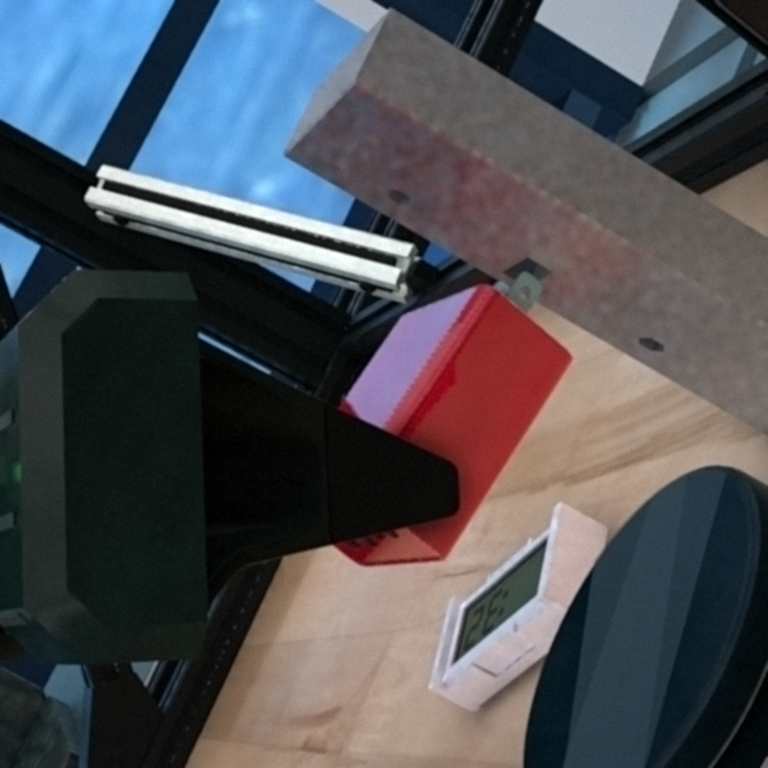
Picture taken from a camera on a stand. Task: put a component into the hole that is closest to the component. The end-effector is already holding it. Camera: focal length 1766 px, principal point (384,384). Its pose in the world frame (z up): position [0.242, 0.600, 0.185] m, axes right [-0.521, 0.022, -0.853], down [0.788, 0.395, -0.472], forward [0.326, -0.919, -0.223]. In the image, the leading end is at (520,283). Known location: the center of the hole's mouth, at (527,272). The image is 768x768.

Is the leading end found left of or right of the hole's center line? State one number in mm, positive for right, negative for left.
-0.5
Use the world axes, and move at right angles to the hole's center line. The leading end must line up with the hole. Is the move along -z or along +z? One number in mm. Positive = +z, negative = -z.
-0.5
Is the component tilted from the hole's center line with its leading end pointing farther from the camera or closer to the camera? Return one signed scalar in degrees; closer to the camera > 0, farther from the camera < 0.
-2
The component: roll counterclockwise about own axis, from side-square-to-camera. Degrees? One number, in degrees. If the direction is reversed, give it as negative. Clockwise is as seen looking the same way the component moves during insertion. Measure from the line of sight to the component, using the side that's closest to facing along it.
-17
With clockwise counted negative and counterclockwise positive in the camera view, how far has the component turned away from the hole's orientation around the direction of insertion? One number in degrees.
-4°
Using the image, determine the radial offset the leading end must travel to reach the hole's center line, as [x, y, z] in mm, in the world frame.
[-0.1, 0.1, -0.5]
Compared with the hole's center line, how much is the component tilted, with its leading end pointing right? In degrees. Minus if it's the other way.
9
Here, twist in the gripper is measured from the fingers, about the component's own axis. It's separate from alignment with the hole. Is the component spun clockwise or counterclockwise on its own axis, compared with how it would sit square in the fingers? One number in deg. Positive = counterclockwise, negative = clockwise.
-2
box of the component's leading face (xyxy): [496, 268, 544, 296]
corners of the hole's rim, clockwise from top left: (501,272), (527,257), (554,272), (527,287)
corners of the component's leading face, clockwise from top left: (496,279), (524,268), (544,286), (516,296)
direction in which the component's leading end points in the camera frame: [0.53, -0.78, 0.34]
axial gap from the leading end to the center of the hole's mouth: 3.2 mm
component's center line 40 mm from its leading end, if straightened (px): (453,434)
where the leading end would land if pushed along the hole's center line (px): (525,271)
